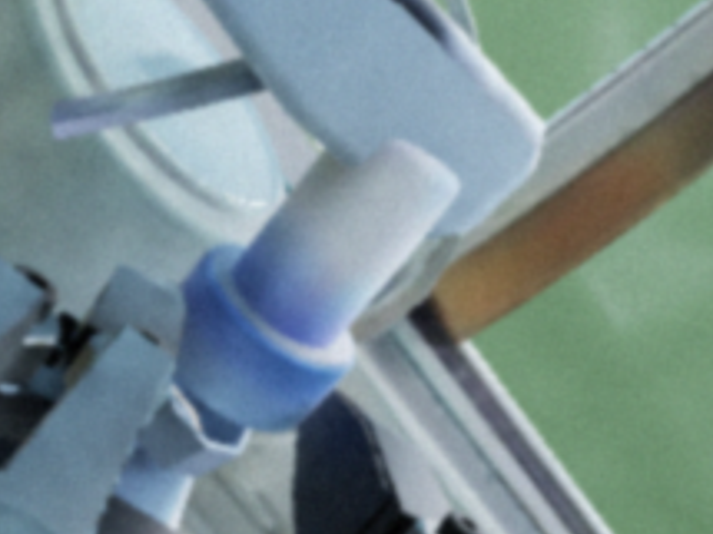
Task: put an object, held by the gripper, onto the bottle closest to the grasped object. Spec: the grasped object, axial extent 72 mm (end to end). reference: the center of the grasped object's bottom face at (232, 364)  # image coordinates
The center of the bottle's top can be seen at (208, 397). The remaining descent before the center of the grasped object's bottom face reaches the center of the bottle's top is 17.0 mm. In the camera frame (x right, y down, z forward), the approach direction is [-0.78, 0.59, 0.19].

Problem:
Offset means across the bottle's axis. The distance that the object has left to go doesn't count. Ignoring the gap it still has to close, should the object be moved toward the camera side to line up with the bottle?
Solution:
No
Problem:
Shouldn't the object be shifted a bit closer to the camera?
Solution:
No
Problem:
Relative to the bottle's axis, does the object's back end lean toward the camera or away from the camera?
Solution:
Toward
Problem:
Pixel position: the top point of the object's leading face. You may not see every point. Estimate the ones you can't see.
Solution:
(170, 303)
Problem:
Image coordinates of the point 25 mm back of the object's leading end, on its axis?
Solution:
(315, 265)
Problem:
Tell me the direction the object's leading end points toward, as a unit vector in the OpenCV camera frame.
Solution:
[-0.59, 0.79, 0.16]
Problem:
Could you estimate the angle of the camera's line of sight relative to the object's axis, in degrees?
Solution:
60.7
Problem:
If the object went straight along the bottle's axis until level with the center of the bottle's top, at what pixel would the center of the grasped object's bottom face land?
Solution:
(165, 404)
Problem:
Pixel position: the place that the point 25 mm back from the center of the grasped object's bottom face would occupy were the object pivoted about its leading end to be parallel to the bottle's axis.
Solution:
(343, 294)
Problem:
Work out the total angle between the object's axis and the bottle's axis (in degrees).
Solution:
15.8
